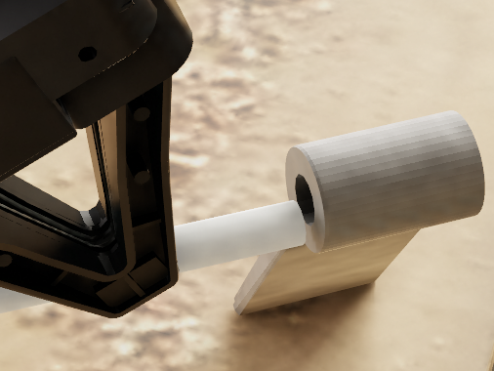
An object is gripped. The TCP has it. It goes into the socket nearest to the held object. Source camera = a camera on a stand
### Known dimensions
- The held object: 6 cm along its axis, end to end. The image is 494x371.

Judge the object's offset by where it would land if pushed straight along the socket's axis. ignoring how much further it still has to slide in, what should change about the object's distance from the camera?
make it farther

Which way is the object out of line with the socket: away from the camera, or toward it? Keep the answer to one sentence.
It is out of line toward the camera.

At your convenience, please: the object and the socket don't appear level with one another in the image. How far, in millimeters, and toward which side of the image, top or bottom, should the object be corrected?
Toward the top, 3.6 mm

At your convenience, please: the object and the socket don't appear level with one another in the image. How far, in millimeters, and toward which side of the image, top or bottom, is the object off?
Toward the bottom, 3.6 mm
